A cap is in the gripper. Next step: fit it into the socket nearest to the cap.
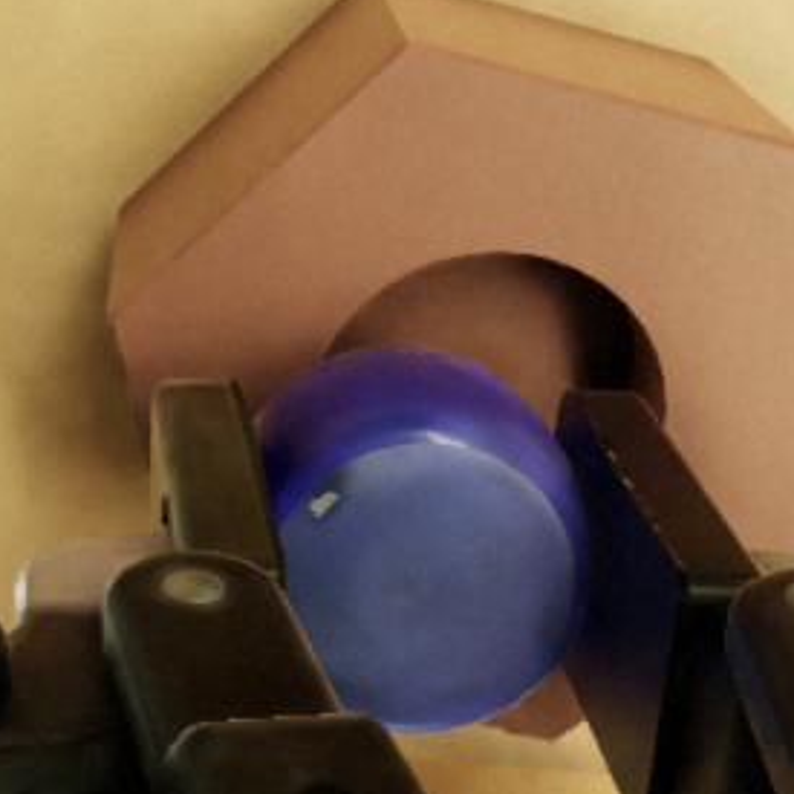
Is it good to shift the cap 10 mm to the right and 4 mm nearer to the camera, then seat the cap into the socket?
No. Tilt the cap's tail end 2° to the left and 5° further from the camera, pivoting on its leading end. Then make that move, and push it straight in.
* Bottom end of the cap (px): [390, 495]
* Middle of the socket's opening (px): [485, 419]
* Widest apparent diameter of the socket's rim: 360 px
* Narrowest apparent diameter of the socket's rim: 318 px
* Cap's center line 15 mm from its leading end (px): [409, 556]
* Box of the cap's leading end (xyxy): [228, 340, 553, 643]
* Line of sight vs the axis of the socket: 24°
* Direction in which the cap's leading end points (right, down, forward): [0.08, -0.31, 0.95]
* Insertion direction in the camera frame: [0.09, -0.40, 0.91]
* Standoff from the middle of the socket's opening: 2 mm
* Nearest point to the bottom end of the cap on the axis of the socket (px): [487, 427]
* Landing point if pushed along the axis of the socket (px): [388, 488]
